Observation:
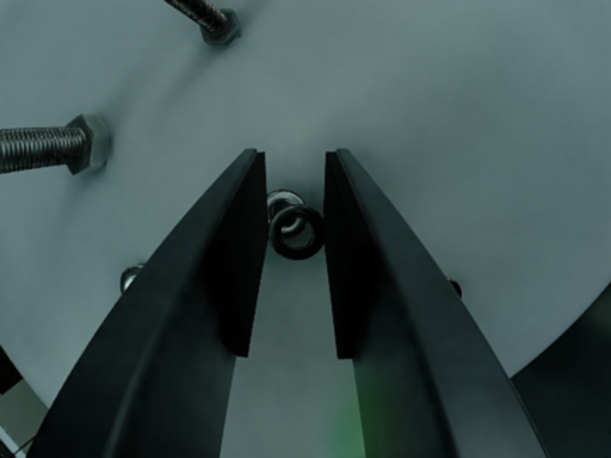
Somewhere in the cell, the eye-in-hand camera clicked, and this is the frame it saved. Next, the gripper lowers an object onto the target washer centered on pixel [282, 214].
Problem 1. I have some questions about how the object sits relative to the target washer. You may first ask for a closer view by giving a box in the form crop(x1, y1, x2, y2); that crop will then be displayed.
crop(210, 150, 360, 300)
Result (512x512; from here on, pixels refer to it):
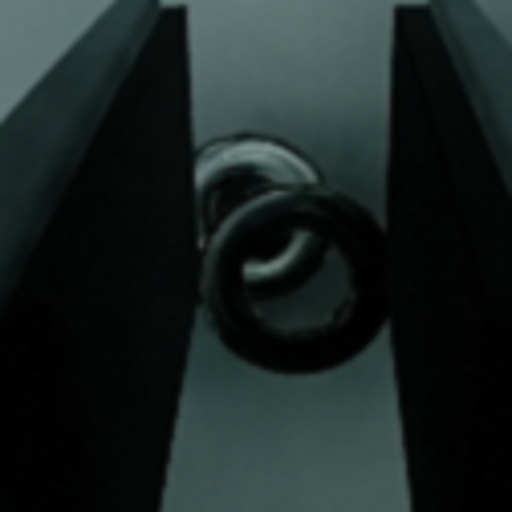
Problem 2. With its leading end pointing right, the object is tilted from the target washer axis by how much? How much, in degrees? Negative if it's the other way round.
-10
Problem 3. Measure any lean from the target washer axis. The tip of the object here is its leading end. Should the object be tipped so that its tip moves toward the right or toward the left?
Its tip should move toward the right.
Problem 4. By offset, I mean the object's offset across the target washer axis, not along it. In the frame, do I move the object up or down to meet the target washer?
up
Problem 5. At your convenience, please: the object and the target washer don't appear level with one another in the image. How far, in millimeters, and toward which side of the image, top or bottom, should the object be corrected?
Toward the top, 3 mm
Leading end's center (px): (296, 277)
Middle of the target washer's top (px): (247, 219)
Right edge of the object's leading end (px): (394, 276)
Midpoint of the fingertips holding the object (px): (294, 149)
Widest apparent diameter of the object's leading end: 196 px
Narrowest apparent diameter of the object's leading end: 188 px
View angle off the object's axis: 15 deg
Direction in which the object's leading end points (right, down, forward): [-0.01, -0.25, 0.97]
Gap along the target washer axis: 15 mm
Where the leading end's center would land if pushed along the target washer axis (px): (321, 244)
